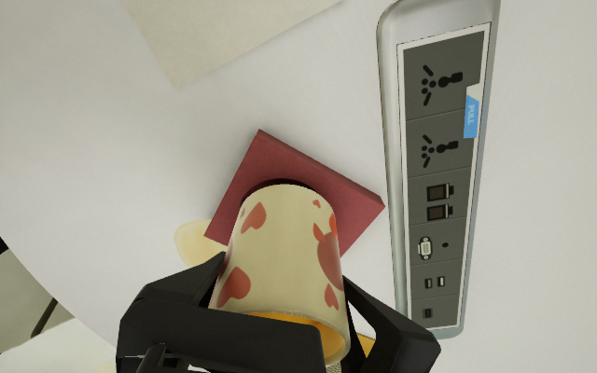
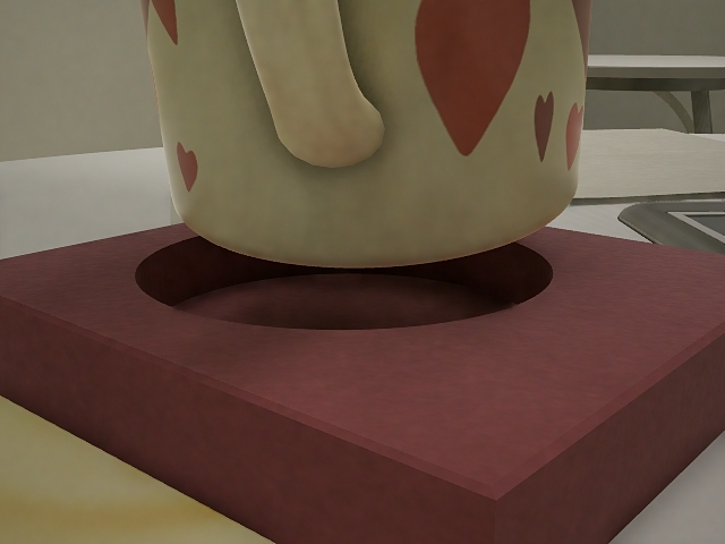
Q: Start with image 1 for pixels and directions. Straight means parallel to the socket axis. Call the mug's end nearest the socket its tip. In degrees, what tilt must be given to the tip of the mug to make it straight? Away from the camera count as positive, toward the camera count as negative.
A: +10°

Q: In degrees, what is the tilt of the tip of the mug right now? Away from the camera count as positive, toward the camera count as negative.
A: -10°

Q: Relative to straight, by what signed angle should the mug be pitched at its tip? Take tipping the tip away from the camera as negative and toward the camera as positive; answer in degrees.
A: -10°

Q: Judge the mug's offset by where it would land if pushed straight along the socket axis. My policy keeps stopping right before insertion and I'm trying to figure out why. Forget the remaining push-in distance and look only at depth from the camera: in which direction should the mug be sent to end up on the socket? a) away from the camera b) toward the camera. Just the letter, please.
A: a

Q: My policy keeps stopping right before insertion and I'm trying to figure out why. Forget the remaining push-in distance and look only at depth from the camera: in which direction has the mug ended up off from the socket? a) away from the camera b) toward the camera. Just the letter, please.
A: b

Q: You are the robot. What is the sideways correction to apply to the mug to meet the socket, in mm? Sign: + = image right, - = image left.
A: -3.7 mm

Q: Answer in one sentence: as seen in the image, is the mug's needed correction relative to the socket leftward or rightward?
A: Its needed correction is leftward.

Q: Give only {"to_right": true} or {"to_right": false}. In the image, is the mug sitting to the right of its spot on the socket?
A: {"to_right": true}
